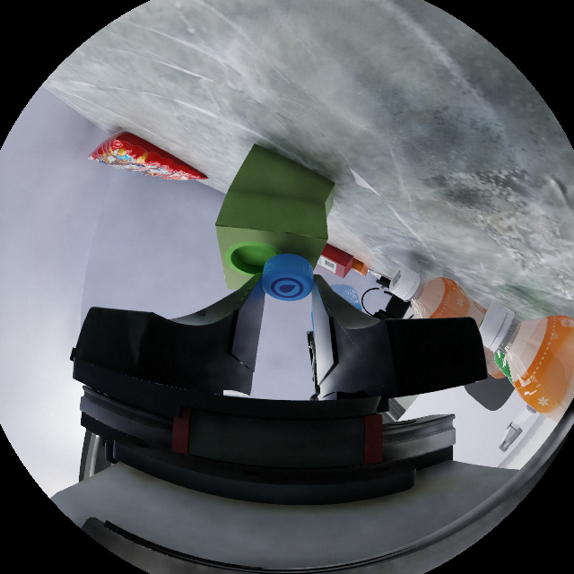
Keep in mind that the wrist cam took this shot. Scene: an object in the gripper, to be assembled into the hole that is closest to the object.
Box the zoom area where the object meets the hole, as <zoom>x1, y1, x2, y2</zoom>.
<zoom>200, 180, 380, 360</zoom>
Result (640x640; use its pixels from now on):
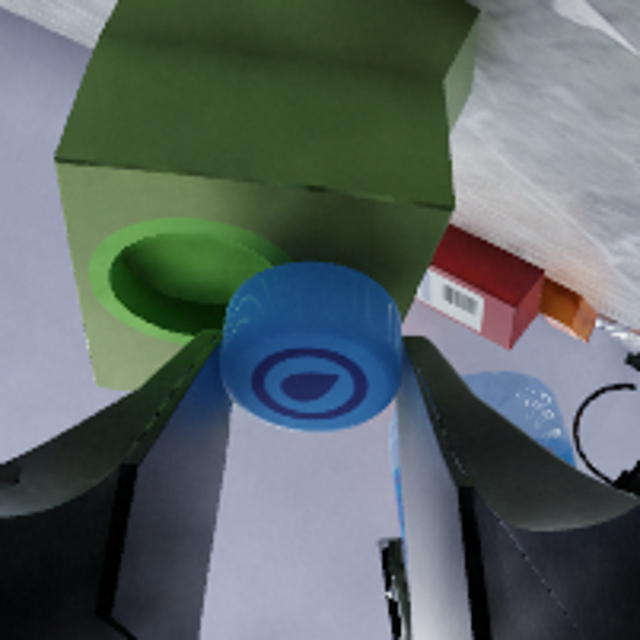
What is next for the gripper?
Swing the object's tail end 10° away from the viewer, pivoting on its leading end. Move the object 22.6 mm to the left and 0.7 mm toward the viewer. Then guide it straight in.
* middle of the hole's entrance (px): (196, 289)
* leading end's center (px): (313, 326)
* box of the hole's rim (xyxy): [108, 233, 285, 337]
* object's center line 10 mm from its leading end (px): (310, 367)
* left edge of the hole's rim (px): (109, 281)
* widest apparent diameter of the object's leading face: 175 px
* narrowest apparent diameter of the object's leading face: 119 px
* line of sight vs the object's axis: 48°
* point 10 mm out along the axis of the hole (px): (190, 334)
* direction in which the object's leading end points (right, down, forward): [0.05, -0.78, 0.62]
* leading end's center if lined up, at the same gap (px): (193, 312)
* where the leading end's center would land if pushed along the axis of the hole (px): (314, 304)
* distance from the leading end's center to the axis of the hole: 22.6 mm
